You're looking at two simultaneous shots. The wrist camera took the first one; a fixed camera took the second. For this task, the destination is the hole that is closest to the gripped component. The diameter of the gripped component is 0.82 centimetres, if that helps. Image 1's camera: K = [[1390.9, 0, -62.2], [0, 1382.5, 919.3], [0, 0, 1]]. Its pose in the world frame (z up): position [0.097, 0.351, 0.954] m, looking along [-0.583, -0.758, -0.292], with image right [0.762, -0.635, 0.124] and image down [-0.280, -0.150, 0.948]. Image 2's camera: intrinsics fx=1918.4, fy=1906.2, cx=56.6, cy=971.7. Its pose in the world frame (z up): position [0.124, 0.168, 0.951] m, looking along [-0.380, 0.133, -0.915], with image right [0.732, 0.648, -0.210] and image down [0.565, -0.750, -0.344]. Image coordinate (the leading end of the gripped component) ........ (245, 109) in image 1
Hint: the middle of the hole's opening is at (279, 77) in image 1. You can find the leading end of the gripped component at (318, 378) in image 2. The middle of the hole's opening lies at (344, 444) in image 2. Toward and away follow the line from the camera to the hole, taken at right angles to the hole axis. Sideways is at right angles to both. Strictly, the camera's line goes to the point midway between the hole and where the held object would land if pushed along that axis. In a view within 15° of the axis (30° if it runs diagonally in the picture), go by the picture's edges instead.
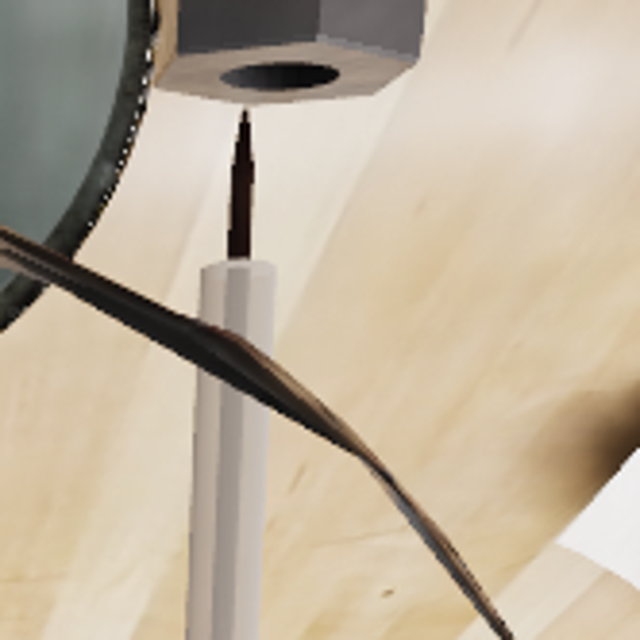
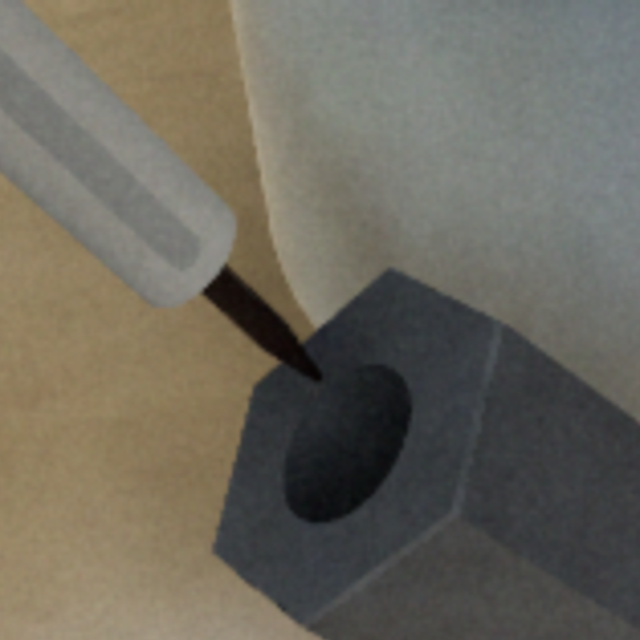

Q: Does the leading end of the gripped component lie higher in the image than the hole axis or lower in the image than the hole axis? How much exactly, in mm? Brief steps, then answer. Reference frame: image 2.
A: Leading end at (318, 378), hole at (344, 444)
Gap along the axis ≈ 3.4 mm
Pushed straight in, it lands at (349, 398)
Its miss has a component of 40.9 px toward the top of the picture
Scale that way ≈ 14.11 px/mm
Offset = 40.9 / 14.11 = 2.9 mm
Answer: Higher, 2.9 mm
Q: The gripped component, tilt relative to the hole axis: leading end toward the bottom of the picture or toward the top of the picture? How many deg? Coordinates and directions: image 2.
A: Down, 7 degrees
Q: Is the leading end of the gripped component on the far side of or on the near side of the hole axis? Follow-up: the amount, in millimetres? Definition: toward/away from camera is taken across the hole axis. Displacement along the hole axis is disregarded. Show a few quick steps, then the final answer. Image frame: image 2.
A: Image 2: leading end at (318, 378), hole at (344, 444)
Image 1: leading end at (245, 109), hole at (279, 77)
Let g be the gap along the axis, d the offset away from image 2's camera, and s the offset downward in image 2
s ≈ -2.9 mm
In image 2 it looks 4.2 mm out along the axis: 0.79 g + 0.61 d + 0.01 s = 4.2
In image 1 it looks -3.3 mm across the axis (right is positive): -0.96 d + 0.29 s = -3.3
Solving: g = 3.4 mm, d = 2.6 mm
Answer: Far side, 2.6 mm
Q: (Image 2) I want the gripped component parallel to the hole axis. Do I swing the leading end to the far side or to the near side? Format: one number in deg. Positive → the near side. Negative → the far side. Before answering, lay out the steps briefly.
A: If it were straight, the gripped component would be seen about 54° from end-on
It's seen about 50° from end-on
Its rear end leans 54 - 50 = 4° to the near side, so its leading end points to the far side
Answer: 4
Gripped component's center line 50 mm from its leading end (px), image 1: (223, 590)
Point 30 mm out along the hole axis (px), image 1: (252, 378)
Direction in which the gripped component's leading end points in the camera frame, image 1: [0.01, -0.98, -0.18]
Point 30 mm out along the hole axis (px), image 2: (33, 248)
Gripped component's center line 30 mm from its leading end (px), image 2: (51, 127)
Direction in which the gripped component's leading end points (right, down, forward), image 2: [0.65, 0.31, 0.69]
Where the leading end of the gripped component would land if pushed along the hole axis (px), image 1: (248, 73)
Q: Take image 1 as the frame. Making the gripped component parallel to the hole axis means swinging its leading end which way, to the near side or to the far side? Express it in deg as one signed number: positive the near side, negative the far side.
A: 8
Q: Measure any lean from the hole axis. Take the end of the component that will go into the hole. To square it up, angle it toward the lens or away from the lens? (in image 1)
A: Toward the lens
